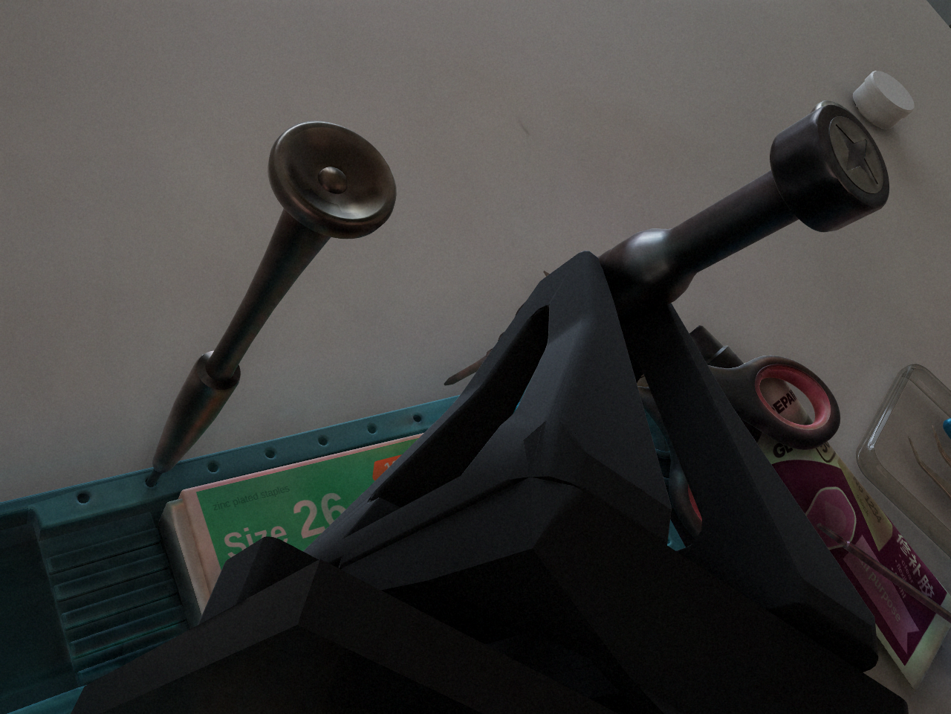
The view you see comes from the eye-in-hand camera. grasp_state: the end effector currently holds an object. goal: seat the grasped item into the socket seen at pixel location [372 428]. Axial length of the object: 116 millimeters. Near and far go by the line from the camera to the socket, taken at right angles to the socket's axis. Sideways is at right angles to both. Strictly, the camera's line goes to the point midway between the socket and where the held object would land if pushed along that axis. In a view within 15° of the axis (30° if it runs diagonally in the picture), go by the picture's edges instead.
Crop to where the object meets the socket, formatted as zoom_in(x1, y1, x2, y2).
zoom_in(320, 280, 510, 470)
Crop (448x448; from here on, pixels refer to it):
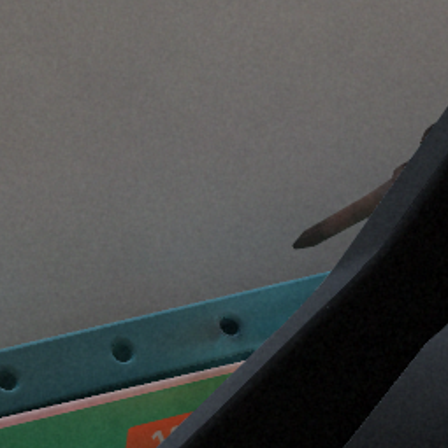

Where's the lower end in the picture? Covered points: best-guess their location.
(294, 246)

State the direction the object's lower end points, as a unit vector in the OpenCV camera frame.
[-0.56, 0.32, 0.76]

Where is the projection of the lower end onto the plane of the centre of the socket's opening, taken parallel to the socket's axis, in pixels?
(189, 372)

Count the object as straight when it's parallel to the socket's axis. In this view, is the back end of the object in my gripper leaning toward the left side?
No

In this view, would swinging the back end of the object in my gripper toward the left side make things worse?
No

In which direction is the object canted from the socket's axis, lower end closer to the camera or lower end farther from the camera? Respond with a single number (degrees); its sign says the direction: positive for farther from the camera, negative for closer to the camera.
3.9

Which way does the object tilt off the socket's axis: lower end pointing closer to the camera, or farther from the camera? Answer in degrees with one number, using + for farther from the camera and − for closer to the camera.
3.9

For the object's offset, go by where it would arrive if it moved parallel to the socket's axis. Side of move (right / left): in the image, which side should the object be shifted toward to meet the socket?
Left

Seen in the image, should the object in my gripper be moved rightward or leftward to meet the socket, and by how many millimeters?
Leftward, 7.6 mm
